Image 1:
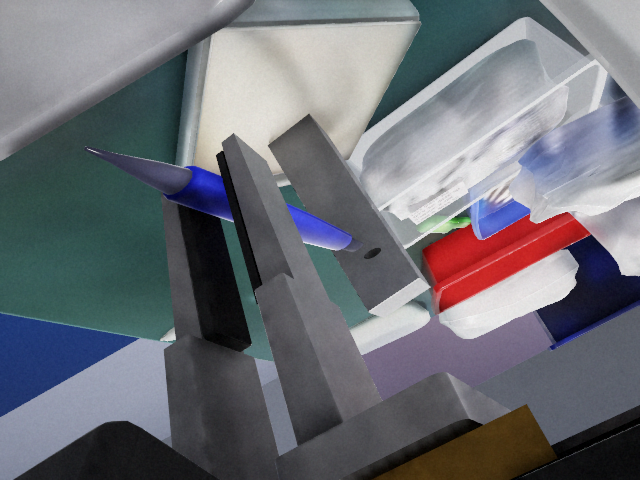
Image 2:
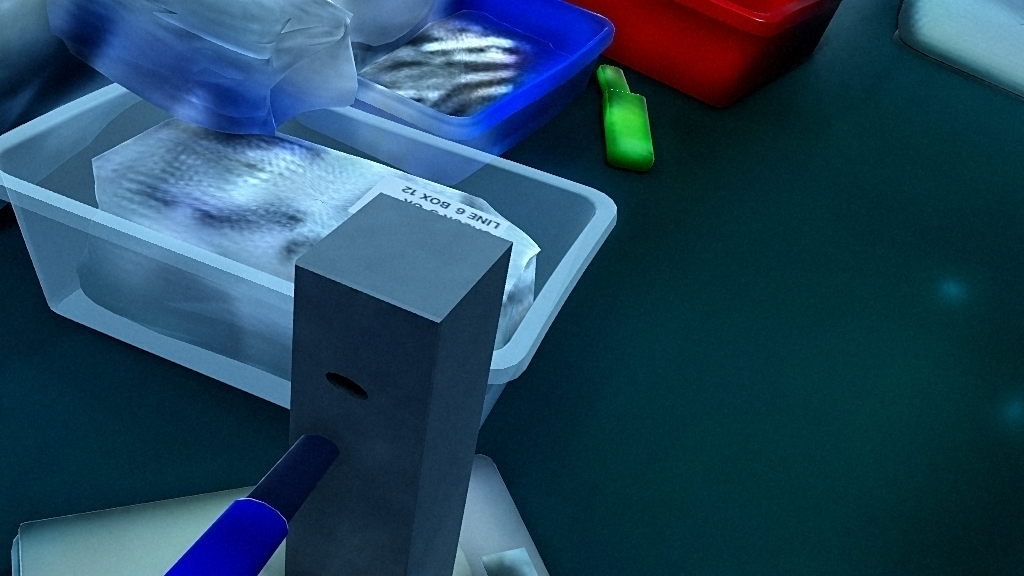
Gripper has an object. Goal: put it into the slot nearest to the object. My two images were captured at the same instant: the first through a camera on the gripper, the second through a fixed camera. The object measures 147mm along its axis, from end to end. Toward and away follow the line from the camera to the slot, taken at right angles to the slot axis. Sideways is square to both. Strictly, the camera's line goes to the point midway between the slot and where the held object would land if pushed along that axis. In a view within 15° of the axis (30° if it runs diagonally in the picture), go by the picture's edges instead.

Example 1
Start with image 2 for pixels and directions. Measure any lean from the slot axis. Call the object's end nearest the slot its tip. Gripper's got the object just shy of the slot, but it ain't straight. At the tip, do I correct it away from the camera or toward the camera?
Toward
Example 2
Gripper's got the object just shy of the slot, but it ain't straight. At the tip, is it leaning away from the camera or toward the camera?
Away
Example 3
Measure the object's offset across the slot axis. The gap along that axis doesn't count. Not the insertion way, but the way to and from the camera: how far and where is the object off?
1.0 mm too far from the camera
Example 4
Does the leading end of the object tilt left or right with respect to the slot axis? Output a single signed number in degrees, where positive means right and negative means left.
-2.1
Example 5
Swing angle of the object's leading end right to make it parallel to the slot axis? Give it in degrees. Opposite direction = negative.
2.1
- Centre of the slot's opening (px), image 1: (372, 253)
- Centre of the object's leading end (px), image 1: (358, 247)
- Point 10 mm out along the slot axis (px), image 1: (366, 248)
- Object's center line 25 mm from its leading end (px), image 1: (337, 240)
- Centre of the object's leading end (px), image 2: (327, 437)
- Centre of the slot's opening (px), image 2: (346, 386)
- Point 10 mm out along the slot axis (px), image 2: (314, 419)
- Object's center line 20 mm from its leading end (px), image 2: (262, 514)
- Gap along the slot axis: 10.2 mm
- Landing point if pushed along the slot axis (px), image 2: (359, 402)
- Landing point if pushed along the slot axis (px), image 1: (364, 252)
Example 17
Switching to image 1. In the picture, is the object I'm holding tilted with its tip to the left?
No
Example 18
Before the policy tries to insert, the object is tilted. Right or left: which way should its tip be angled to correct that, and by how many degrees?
Left, 1.8 degrees
